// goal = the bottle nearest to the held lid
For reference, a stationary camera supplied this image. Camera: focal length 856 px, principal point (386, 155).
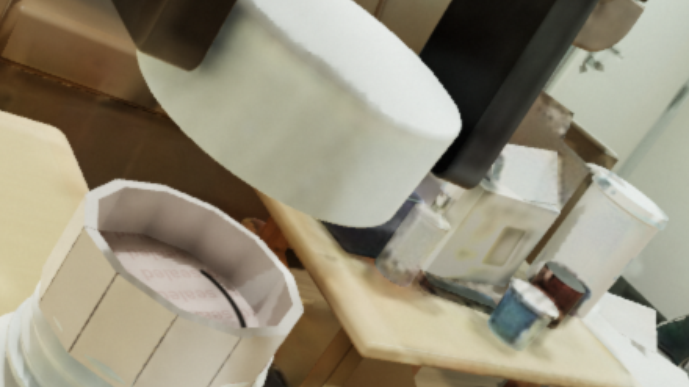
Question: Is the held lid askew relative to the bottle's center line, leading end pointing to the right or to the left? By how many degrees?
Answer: 3 degrees left

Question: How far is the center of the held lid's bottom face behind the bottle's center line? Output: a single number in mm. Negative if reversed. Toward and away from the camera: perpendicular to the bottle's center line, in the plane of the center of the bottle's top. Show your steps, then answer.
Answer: Leading end at (274, 121), bottle at (198, 253)
Gap along the axis ≈ 25.4 mm
Pushed straight on, it lands at (188, 255)
Its miss has a component of 6.7 px toward the viewer
Scale that way ≈ 2.95 px/mm
Offset = 6.7 / 2.95 = 2.3 mm
Answer: -2.3

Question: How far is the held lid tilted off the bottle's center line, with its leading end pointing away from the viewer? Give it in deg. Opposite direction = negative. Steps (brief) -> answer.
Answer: Leading end at (274, 121)
10 mm back along its center line: (312, 69)
If it were straight, that would be at (310, 65)
The difference has a component of 1.3 px toward the viewer
At about 1.46 px/mm, that's 1.3 / 1.46 = 0.9 mm
Its back end leans asin(0.9 / 10) = 5° that way, so its leading end points away from the viewer
Answer: 5
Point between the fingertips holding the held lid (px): (294, 110)
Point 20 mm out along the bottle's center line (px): (264, 151)
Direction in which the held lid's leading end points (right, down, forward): [-0.59, 0.74, 0.32]
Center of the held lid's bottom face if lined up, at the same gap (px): (282, 122)
